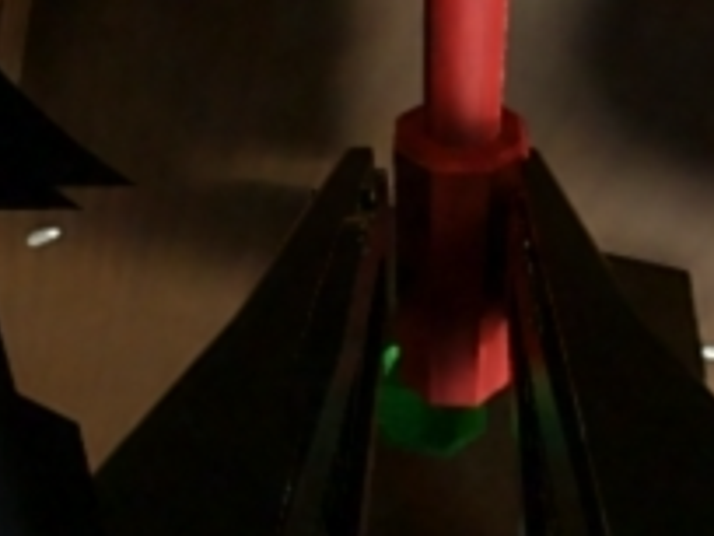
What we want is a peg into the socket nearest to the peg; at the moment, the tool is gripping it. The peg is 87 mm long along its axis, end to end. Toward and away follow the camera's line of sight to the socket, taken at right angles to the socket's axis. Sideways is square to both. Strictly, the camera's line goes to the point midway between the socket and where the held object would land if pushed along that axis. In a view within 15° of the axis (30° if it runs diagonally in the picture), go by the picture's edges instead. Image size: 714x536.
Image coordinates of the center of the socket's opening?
(421, 394)
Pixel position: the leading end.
(452, 368)
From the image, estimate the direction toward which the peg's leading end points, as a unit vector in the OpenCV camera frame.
[0.00, 0.71, 0.71]
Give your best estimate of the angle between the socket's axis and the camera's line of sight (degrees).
38 deg
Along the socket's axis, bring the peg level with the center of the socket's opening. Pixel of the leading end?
(437, 399)
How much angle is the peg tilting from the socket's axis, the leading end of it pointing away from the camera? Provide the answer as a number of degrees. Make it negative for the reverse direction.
-2
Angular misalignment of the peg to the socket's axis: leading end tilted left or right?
Right
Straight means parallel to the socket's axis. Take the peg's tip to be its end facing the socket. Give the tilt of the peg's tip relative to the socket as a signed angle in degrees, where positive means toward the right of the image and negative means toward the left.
+17°
